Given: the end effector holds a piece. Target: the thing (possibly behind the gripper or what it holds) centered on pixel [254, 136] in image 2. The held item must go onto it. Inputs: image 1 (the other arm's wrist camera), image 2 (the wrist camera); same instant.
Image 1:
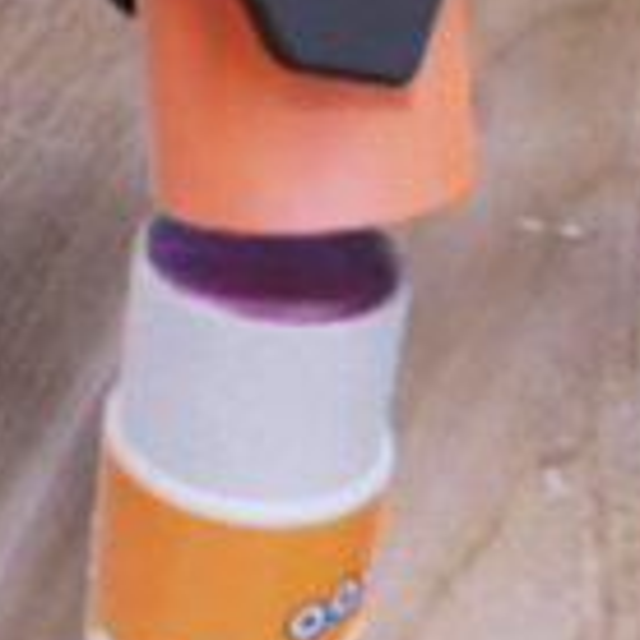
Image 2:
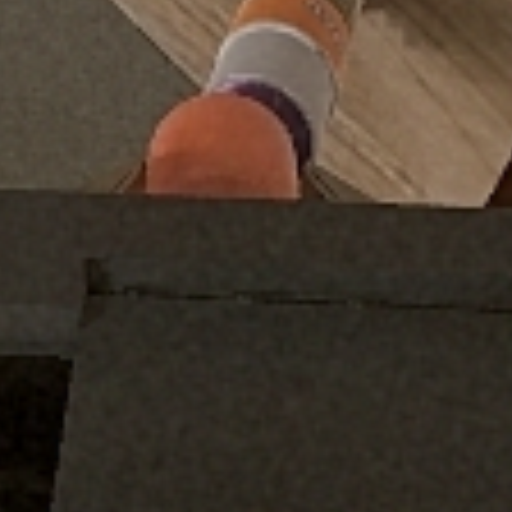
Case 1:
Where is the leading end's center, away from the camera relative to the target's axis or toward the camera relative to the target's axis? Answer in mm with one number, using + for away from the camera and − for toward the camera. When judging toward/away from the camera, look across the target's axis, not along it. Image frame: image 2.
+1.6
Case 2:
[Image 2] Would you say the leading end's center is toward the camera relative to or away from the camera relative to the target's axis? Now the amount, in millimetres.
1.6 mm away
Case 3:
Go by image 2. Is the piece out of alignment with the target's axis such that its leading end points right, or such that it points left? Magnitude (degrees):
13° left
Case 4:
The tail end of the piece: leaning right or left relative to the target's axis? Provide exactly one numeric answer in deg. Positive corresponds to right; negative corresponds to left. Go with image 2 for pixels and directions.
+13
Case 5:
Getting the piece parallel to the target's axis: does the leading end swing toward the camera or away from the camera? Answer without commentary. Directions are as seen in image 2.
toward
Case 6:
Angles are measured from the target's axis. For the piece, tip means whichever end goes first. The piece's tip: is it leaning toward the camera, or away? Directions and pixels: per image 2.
away
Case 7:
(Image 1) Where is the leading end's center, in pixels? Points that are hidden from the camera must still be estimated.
(310, 185)
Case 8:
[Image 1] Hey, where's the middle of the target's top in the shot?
(272, 253)
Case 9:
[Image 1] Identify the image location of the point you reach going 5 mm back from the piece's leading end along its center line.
(306, 129)
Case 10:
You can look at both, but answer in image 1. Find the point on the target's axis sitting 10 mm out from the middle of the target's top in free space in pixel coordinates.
(286, 154)
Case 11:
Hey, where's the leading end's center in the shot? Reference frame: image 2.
(221, 163)
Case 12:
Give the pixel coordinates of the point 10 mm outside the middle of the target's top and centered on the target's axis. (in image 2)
(241, 169)
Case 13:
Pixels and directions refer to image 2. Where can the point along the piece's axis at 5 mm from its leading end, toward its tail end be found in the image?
(221, 179)
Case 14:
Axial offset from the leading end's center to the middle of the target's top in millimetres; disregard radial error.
9.0 mm
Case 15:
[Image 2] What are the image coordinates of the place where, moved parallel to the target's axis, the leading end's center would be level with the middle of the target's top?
(233, 133)
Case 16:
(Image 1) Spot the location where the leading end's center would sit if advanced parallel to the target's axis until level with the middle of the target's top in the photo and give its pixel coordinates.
(297, 275)
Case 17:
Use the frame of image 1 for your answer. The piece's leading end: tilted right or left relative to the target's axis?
right
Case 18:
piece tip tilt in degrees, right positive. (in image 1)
12
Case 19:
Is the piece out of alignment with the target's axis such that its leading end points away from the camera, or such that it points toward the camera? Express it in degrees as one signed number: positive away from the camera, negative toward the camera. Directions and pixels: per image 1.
-11
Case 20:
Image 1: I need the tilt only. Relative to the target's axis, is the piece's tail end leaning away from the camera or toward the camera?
away
